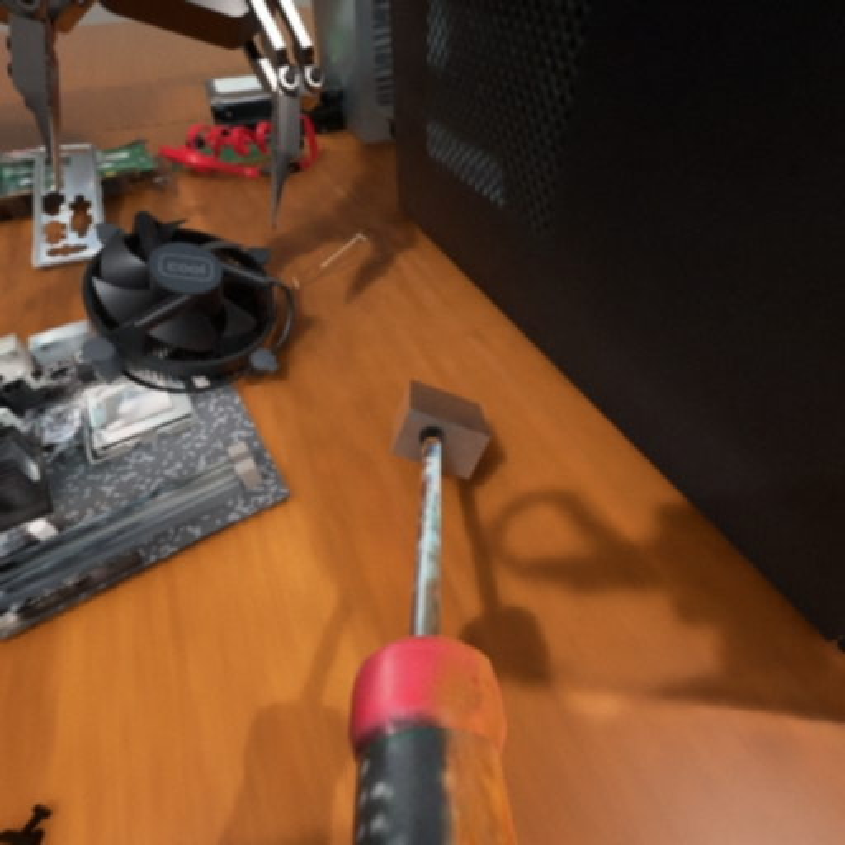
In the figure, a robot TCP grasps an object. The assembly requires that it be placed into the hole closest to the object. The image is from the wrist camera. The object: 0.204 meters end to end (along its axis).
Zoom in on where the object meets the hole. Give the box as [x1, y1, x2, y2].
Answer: [340, 350, 510, 520]
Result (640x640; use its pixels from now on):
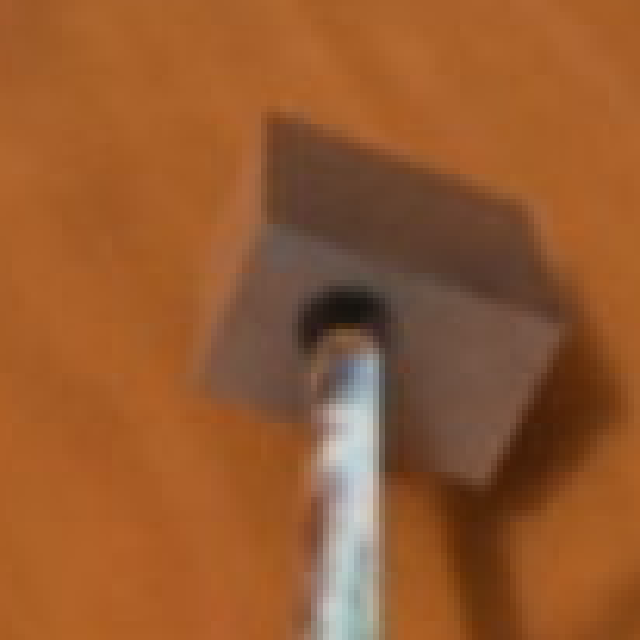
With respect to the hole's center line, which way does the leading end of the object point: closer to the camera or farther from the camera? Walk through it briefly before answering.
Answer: If it were straight, the object would be seen about 27° from end-on
It's seen about 32° from end-on
Its tail end leans 32 - 27 = 5° farther from the camera, so its leading end points closer to the camera
Answer: Closer
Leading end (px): (346, 348)
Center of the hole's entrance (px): (346, 329)
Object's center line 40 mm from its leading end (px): (360, 599)
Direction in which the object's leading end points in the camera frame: [-0.01, -0.49, 0.87]
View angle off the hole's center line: 27 deg
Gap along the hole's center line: 3.6 mm
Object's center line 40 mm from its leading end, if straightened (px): (365, 567)
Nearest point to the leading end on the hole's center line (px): (347, 345)
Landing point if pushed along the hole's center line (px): (344, 332)
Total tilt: 5 deg
